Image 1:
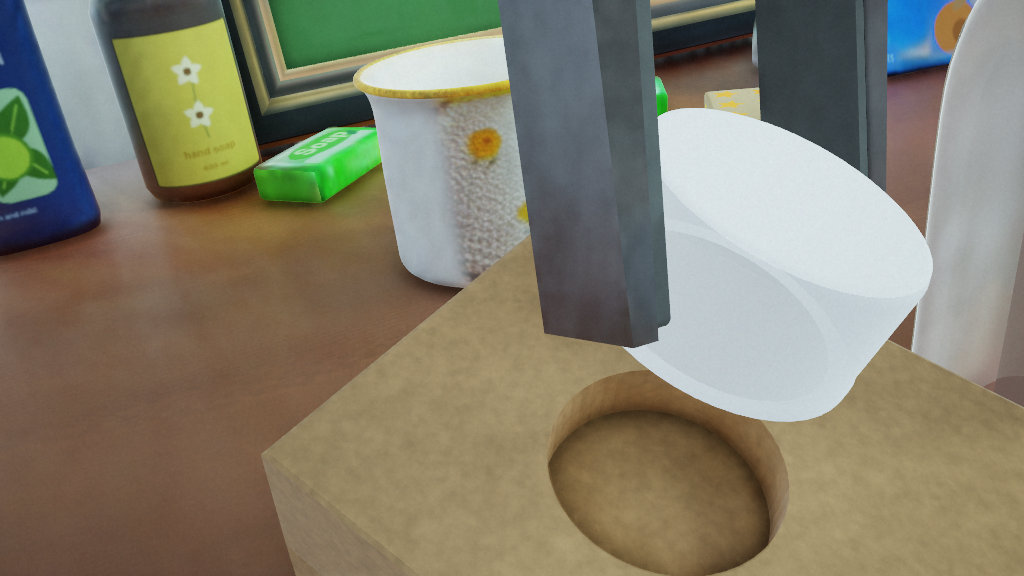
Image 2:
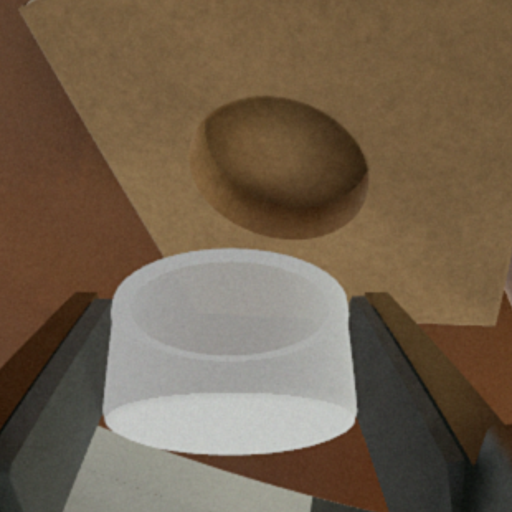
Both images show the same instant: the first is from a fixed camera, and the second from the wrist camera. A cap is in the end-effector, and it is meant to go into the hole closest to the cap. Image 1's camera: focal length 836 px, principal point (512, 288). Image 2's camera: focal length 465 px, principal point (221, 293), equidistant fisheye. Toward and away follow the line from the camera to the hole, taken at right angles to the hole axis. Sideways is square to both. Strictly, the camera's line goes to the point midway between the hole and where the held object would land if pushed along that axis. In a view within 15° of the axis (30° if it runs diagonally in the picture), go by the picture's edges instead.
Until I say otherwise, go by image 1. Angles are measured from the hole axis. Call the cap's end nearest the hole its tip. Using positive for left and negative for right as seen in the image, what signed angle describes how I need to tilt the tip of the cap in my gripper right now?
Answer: -13°
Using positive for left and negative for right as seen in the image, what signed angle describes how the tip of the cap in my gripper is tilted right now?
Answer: 13°
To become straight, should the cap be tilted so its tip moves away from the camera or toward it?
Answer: It should be tilted so its tip moves away from the camera.
